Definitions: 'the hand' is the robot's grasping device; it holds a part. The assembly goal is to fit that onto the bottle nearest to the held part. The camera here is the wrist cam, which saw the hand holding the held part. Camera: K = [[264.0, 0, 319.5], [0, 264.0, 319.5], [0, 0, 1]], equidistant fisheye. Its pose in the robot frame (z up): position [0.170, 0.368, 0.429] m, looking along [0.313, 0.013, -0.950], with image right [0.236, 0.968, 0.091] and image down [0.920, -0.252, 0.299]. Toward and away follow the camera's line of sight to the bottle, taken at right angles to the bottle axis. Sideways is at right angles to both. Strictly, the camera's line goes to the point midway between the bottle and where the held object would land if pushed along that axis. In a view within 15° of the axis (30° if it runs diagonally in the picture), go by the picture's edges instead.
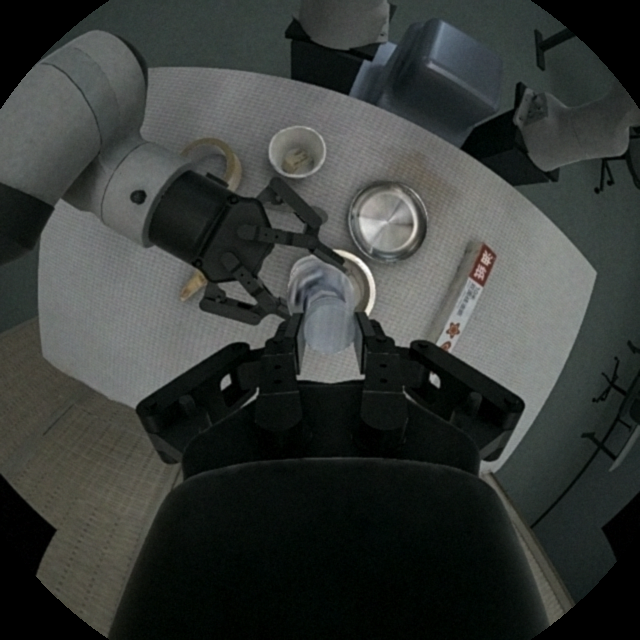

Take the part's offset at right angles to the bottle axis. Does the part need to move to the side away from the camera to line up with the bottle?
No

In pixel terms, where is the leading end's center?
(329, 321)

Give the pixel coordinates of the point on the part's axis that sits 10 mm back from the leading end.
(329, 327)

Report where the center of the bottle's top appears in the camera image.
(327, 312)

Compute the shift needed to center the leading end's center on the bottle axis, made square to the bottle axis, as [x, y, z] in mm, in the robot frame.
[-2.5, 0.5, 0.0]

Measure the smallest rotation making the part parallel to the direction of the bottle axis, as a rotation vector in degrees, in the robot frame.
[-7, -2, 0]

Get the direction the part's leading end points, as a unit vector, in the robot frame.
[-0.03, 0.12, -0.99]

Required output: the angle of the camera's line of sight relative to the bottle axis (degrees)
17

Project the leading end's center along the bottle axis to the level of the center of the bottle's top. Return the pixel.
(327, 316)

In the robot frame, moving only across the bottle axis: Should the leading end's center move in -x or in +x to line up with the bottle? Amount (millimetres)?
2.5 mm -x

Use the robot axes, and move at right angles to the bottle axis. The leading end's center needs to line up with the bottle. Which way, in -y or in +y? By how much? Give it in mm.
0.5 mm +y

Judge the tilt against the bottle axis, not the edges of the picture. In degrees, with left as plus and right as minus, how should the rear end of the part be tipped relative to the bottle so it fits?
-7°

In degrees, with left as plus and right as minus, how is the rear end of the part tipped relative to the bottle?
+7°
